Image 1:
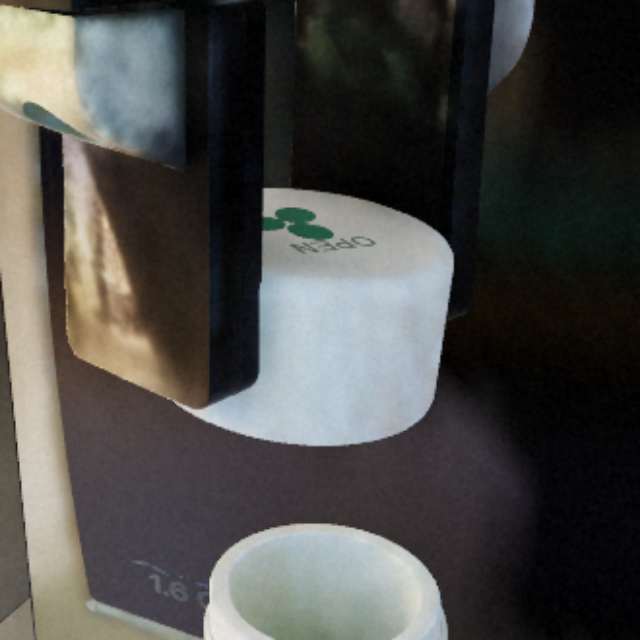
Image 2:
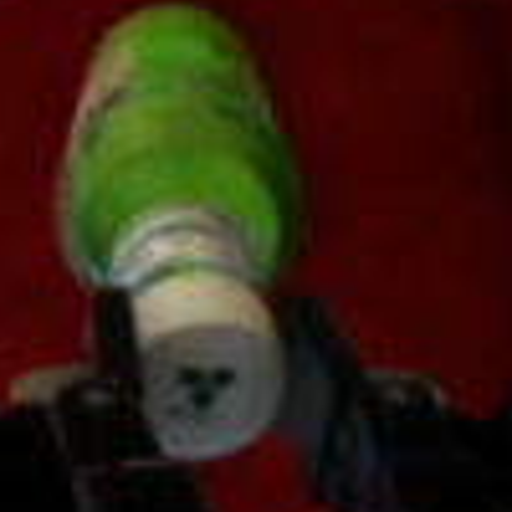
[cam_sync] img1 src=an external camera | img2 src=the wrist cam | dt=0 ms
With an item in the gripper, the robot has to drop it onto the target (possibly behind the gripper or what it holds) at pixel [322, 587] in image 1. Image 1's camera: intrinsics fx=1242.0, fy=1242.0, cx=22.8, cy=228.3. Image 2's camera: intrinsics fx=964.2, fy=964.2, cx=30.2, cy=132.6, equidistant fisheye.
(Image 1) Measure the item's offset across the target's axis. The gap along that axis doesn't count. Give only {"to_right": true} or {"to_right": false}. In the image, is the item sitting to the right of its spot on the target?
{"to_right": false}
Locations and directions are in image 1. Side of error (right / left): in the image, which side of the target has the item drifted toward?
Left
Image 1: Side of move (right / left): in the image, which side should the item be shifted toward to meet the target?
Right
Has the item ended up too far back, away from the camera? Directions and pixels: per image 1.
Yes
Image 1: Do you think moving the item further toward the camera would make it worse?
No
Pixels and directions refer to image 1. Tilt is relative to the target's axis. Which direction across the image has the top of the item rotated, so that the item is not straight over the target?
Right
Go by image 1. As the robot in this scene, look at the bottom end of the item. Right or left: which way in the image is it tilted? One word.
left
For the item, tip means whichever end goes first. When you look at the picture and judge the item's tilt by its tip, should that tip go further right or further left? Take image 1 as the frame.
The tip should go further right.
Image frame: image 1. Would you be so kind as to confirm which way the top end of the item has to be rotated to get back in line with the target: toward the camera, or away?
Toward
